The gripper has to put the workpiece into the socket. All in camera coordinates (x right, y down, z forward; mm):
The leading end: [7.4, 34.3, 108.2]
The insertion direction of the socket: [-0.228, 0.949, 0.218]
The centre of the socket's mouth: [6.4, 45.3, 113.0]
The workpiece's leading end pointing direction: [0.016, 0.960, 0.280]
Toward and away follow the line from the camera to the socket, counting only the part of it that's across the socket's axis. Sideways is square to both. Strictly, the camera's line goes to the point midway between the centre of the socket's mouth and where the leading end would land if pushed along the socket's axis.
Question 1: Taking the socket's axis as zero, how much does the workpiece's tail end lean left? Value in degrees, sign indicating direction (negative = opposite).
13.0
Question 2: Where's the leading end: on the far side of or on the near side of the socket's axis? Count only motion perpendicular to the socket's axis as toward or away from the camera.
Near side
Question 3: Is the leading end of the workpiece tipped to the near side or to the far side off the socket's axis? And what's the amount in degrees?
Far side, 6.3 deg
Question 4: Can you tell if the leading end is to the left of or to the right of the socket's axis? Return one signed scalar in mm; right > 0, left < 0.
-1
